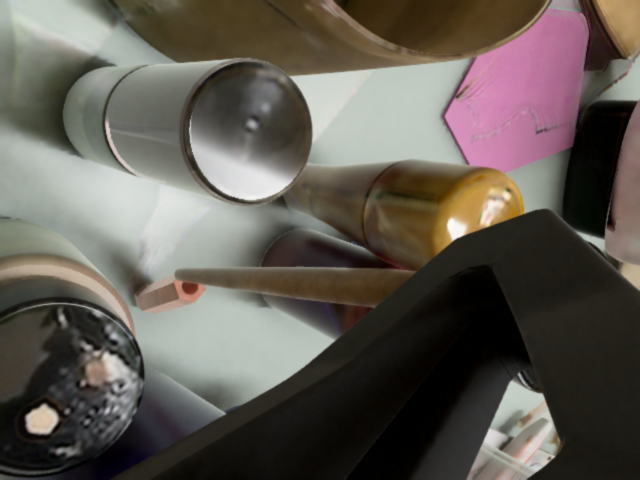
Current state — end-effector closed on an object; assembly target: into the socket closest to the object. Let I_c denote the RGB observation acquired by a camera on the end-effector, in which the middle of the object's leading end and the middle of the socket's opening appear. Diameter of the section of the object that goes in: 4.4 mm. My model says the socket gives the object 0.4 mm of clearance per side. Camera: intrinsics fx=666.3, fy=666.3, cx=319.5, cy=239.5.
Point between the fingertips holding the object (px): (516, 251)
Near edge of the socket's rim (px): (182, 289)
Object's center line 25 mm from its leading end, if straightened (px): (208, 262)
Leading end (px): (178, 274)
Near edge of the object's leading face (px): (173, 276)
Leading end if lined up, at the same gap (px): (191, 285)
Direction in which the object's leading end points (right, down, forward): [-0.49, 0.02, 0.87]
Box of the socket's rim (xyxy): [181, 277, 198, 294]
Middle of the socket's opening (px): (190, 286)
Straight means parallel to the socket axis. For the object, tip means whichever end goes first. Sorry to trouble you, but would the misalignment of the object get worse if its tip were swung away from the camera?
Yes
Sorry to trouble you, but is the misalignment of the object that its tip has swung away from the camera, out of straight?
Yes
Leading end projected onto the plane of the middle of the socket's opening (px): (177, 275)
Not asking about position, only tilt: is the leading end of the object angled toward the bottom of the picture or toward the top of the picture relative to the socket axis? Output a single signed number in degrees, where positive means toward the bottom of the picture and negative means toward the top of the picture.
-8
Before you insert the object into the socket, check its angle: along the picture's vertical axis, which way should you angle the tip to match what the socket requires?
Down
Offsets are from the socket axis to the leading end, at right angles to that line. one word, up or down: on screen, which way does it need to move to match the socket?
down
